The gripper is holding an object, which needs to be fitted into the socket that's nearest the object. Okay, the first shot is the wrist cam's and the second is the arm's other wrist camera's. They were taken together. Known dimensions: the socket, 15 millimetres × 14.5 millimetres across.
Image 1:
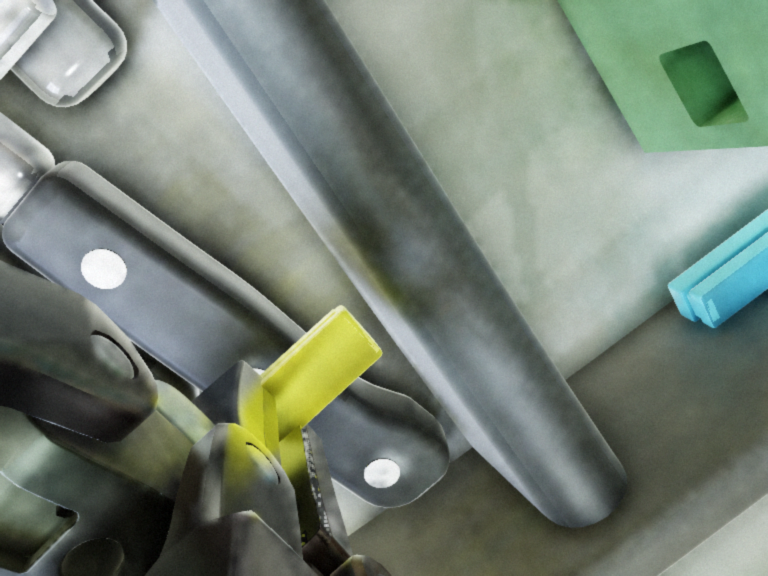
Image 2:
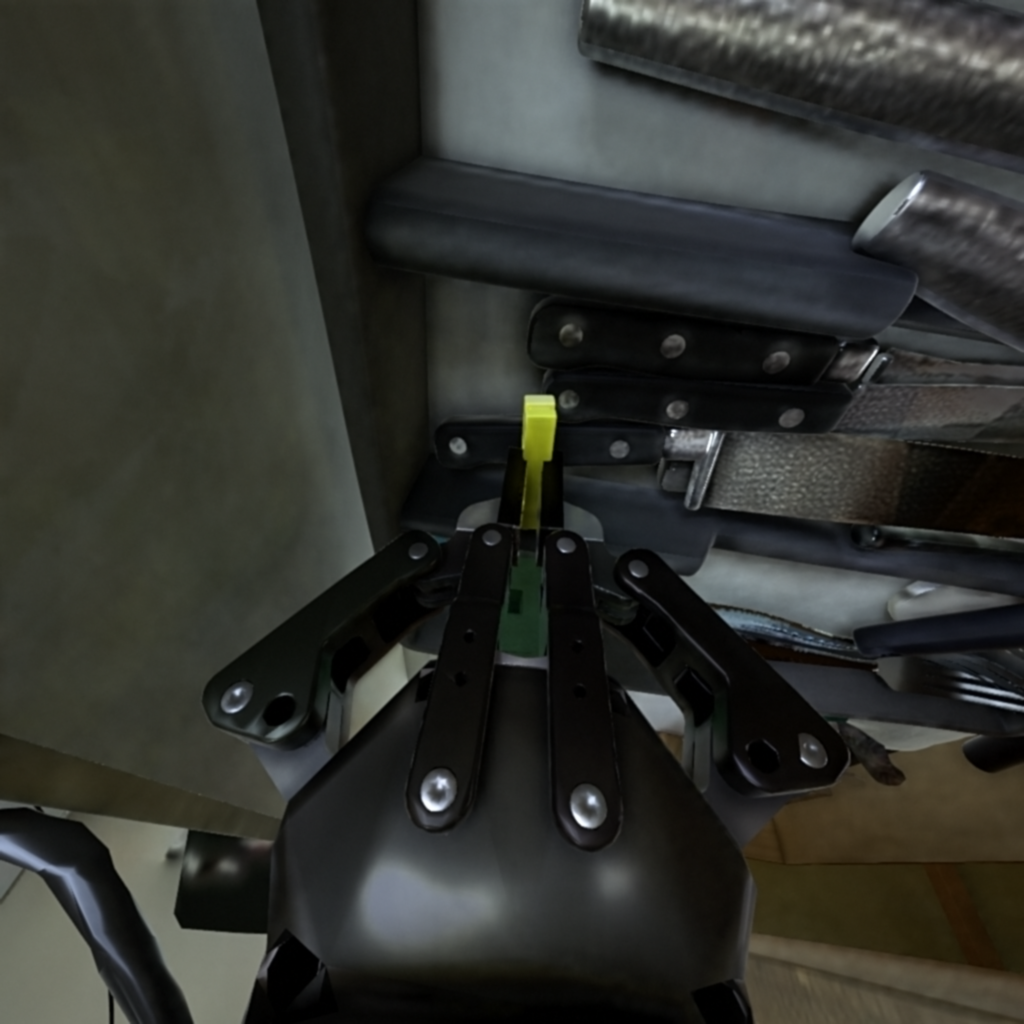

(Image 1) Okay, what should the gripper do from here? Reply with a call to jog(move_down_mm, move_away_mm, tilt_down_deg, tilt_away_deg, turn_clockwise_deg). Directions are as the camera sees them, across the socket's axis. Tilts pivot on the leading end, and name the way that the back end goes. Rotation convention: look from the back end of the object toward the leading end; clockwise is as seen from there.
jog(-0.1, 0.3, -7, 1, 4)
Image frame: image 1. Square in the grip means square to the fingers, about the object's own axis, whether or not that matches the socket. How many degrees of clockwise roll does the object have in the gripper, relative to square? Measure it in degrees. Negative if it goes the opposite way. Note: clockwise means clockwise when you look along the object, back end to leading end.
-8
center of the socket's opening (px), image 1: x=701, y=86
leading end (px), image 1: x=361, y=326
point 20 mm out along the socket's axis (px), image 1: x=601, y=157
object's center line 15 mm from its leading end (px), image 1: x=291, y=390
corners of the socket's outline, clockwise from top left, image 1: x=656, y=55, x=707, y=39, x=751, y=121, x=695, y=127
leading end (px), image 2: x=530, y=520
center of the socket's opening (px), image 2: x=510, y=600
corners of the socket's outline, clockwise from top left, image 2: x=497, y=587, x=523, y=590, x=523, y=614, x=496, y=612
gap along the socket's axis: 67.4 mm
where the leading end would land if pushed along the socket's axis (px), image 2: x=510, y=601
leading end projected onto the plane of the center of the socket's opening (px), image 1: x=702, y=86
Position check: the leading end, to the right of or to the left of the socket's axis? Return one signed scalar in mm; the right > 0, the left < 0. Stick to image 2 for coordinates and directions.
0.1
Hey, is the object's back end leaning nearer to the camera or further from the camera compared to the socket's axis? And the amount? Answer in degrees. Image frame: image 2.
nearer, 4°
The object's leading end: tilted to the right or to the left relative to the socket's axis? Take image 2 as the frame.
right
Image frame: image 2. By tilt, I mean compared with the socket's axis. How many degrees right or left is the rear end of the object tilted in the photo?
6° left.
